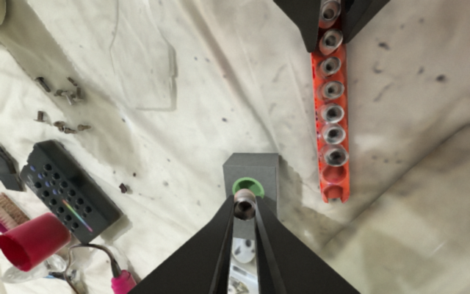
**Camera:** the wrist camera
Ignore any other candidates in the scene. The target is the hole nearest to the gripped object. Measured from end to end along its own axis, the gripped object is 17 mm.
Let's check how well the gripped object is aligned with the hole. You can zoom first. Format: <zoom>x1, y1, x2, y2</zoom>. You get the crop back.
<zoom>210, 150, 310, 250</zoom>
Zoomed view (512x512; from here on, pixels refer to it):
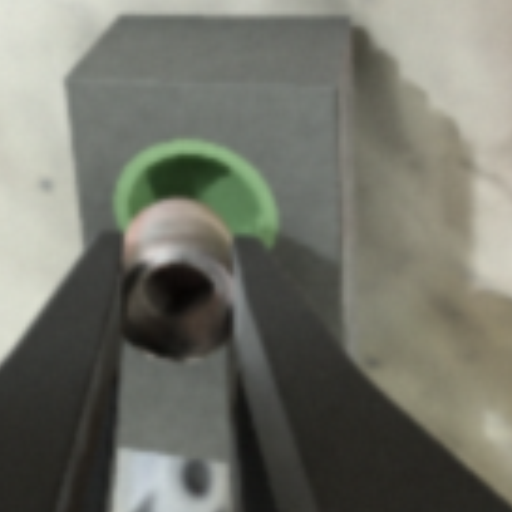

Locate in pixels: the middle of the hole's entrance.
[193, 213]

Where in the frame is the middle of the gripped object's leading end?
[178, 251]

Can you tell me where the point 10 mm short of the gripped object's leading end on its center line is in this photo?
[179, 281]

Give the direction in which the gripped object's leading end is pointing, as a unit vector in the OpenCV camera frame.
[0.04, -0.07, 1.00]

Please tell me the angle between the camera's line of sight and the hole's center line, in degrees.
33

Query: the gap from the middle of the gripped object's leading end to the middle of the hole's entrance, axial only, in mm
9.7

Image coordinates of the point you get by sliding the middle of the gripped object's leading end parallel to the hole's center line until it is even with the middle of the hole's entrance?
[194, 212]

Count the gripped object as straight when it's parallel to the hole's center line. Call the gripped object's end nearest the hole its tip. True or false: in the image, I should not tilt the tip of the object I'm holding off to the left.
True

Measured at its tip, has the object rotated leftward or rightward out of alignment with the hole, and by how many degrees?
Leftward, 8°

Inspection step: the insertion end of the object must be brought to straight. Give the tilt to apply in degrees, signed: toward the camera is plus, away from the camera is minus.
17°
